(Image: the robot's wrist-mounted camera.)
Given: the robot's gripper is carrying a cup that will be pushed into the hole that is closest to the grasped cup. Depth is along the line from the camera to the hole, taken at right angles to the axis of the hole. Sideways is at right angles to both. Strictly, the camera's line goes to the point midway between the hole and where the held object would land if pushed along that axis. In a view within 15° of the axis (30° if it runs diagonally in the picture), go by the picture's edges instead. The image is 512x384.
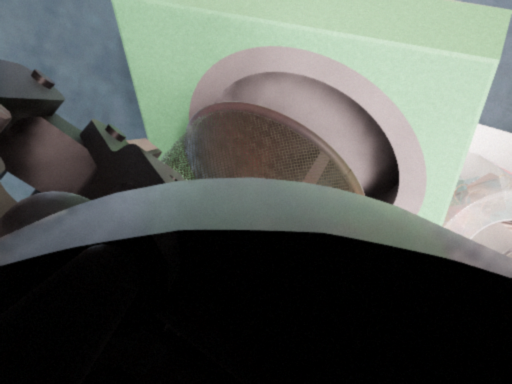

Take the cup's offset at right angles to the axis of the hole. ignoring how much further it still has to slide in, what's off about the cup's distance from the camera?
it's too far
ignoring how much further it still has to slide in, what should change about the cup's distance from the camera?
make it closer
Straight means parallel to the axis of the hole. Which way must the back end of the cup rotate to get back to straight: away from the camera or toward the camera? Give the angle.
Toward the camera, 7°
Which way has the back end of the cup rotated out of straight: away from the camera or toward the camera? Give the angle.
Away from the camera, 7°
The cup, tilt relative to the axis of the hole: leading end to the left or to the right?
Right
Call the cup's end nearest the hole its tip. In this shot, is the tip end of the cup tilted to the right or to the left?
It's tilted to the right.
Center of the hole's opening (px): (296, 163)
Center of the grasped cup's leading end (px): (272, 184)
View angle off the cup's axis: 57°
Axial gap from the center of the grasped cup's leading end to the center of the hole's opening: 0.0139 m
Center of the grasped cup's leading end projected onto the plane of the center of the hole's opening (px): (285, 163)
